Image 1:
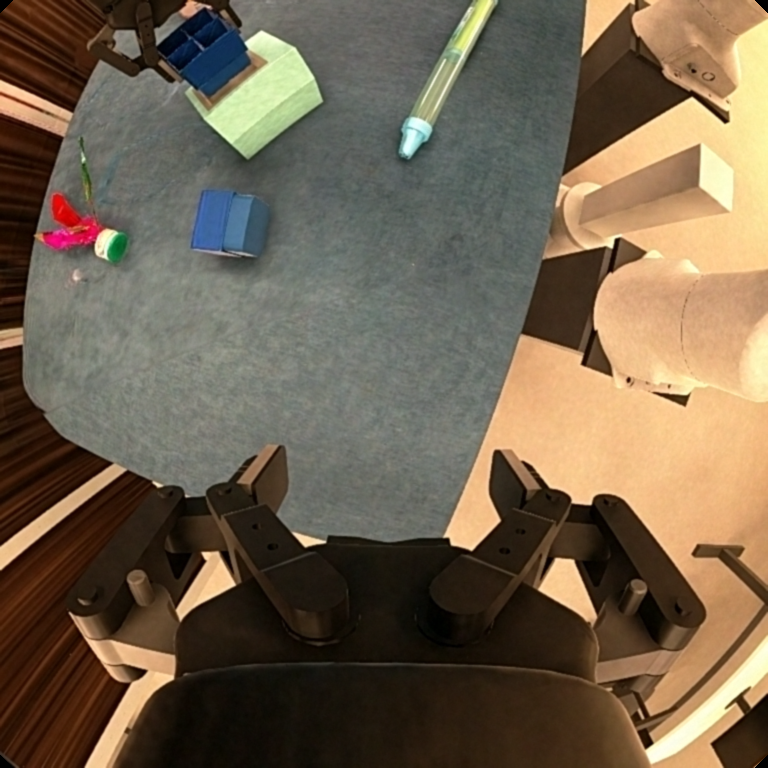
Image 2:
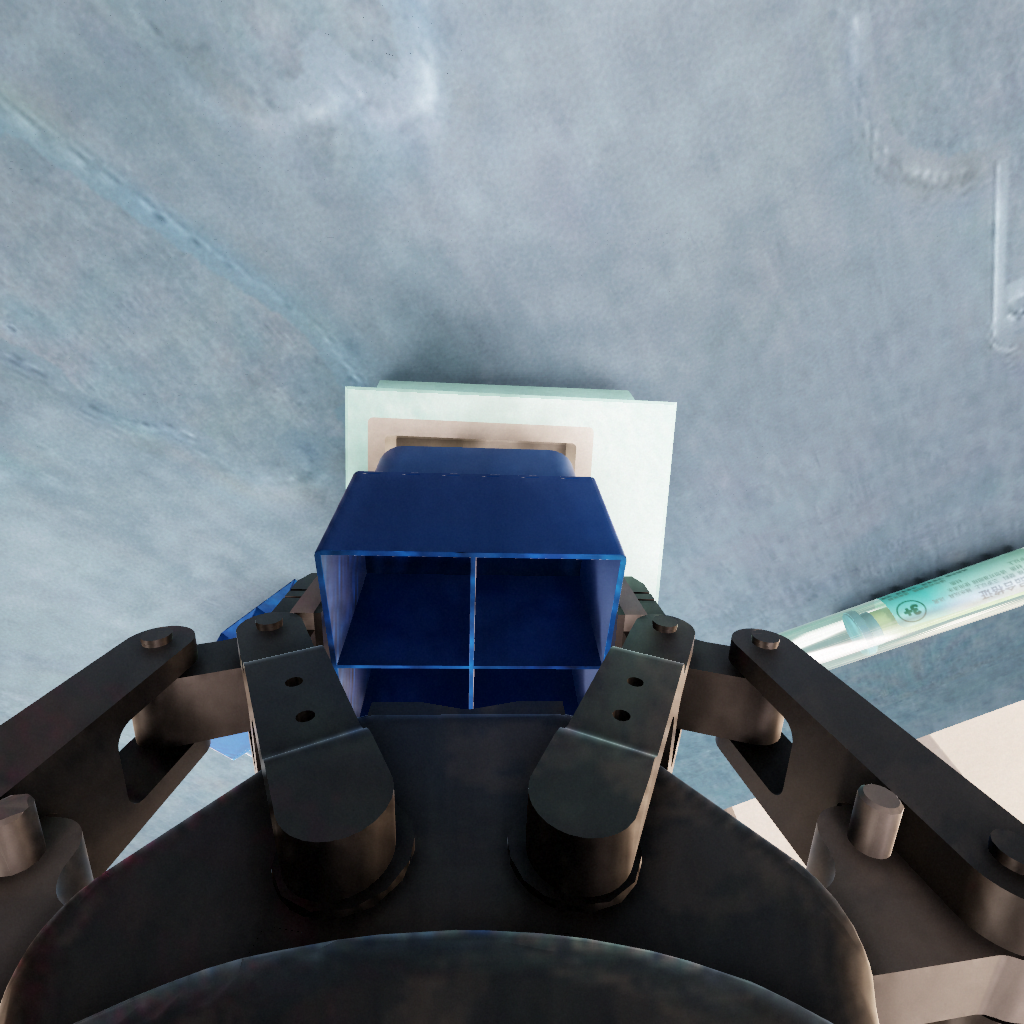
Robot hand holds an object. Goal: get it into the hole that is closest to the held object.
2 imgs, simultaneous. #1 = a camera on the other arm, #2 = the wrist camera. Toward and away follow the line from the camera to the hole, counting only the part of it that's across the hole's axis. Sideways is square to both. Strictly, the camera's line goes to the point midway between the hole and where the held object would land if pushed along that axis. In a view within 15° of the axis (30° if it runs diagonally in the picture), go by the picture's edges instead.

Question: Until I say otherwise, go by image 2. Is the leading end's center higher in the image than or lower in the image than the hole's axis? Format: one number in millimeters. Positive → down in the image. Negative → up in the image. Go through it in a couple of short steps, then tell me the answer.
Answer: Leading end at [475, 532], hole at [478, 532]
Gap along the axis ≈ 14.9 mm
Pushed straight in, it lands at [476, 524]
Its miss has a component of 8.9 px up in the image
Scale that way ≈ 2.77 px/mm
Offset = 8.9 / 2.77 = 3.2 mm
=> -3.2
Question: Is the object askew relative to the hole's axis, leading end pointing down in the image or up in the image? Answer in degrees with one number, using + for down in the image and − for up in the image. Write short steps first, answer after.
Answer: Leading end at [475, 532]
50 mm back along its center line: [472, 639]
If it were straight, that would be at [471, 576]
The difference has a component of 66.3 px down in the image
At about 3.97 px/mm, that's 66.3 / 3.97 = 16.7 mm
Its tail end leans asin(16.7 / 50) = 20° that way, so its leading end points up in the image
=> -20
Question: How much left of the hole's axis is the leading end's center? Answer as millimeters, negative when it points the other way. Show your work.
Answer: Leading end at [475, 532], hole at [478, 532]
Gap along the axis ≈ 14.9 mm
Pushed straight in, it lands at [476, 524]
Its miss has a component of 1.7 px left
Scale that way ≈ 2.83 px/mm
Offset = 1.7 / 2.83 = 0.6 mm
=> 0.6
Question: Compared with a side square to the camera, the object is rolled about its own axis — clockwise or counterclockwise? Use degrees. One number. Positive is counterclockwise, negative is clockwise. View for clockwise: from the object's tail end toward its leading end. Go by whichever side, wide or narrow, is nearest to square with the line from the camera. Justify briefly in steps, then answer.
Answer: Across its leading end, its midline runs from [382, 531] to [566, 534]
Square to the camera, that would run from [382, 530] to [566, 535]
So it's rolled about 1° counterclockwise
=> 1
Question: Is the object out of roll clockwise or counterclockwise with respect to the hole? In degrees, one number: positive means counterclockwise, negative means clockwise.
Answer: 1
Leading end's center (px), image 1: [217, 67]
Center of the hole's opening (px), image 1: [226, 76]
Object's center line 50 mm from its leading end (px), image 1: [196, 42]
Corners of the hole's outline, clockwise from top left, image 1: [195, 88], [241, 50], [262, 64], [211, 106]
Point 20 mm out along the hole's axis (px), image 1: [216, 64]
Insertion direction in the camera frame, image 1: [0.26, 0.06, 0.96]
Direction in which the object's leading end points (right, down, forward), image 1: [0.05, -0.20, 0.98]
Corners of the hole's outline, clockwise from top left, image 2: [384, 435], [576, 443], [564, 623], [383, 619]
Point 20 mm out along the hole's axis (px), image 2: [477, 546]
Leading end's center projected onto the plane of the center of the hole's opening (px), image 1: [225, 75]
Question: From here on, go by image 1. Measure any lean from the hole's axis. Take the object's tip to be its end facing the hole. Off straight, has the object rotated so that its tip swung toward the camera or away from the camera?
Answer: Away from the camera
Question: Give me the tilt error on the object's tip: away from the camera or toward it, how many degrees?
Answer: Away from the camera, 19°
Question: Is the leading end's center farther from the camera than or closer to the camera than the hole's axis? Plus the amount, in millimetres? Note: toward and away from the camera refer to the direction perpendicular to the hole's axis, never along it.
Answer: Farther, 3.1 mm
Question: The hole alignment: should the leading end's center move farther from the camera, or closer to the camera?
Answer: Closer
